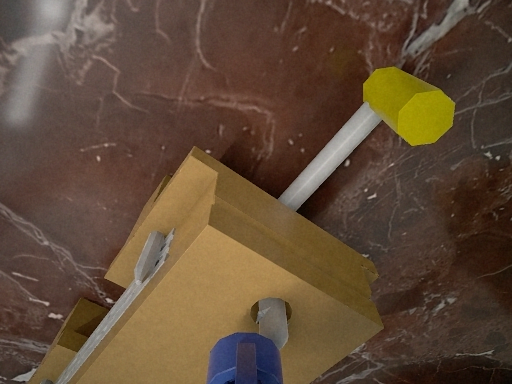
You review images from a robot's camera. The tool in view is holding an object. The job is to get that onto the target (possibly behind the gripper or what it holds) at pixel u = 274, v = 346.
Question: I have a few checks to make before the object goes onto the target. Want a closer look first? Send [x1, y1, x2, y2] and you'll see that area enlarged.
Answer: [190, 264, 310, 384]
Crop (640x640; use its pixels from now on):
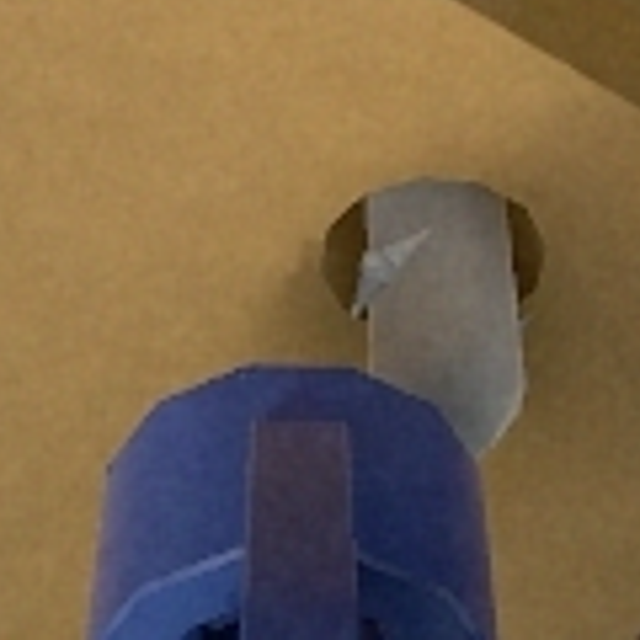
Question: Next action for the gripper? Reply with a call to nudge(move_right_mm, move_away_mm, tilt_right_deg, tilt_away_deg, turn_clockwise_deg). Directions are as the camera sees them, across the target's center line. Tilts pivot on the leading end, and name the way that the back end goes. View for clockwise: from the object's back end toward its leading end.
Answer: nudge(9.1, 0.0, 0, 5, 0)
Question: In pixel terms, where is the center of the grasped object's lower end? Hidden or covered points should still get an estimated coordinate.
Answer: (293, 496)
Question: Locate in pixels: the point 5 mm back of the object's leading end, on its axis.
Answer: (292, 573)
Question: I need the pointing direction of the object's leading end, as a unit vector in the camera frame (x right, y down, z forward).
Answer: [-0.02, -0.41, 0.91]
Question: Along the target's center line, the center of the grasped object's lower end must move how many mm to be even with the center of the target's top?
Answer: 3.6 mm
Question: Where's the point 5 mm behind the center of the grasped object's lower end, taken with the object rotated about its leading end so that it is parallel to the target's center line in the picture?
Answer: (292, 579)
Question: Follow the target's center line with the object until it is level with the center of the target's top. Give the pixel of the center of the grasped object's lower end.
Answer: (294, 441)
